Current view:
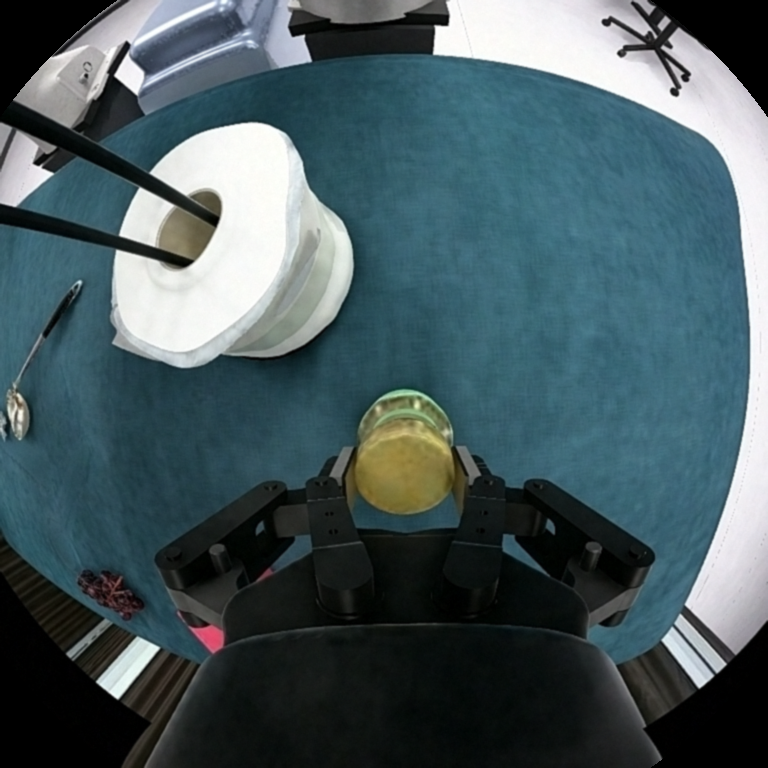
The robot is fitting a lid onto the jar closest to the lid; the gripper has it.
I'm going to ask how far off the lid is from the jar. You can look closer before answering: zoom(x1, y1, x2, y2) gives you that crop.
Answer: zoom(330, 370, 490, 530)
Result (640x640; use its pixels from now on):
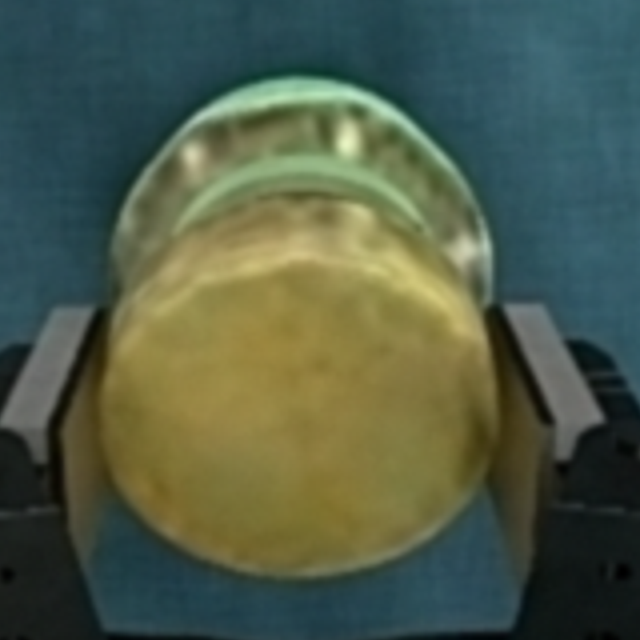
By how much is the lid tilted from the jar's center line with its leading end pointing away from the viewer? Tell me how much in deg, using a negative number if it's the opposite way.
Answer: -15
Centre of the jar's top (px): [301, 322]
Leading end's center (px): [297, 362]
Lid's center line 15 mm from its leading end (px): [298, 436]
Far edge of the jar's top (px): [303, 463]
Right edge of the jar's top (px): [455, 318]
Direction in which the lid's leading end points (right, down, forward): [0.05, -0.36, 0.93]
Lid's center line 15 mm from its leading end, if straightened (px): [298, 406]
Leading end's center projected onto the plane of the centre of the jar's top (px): [297, 321]
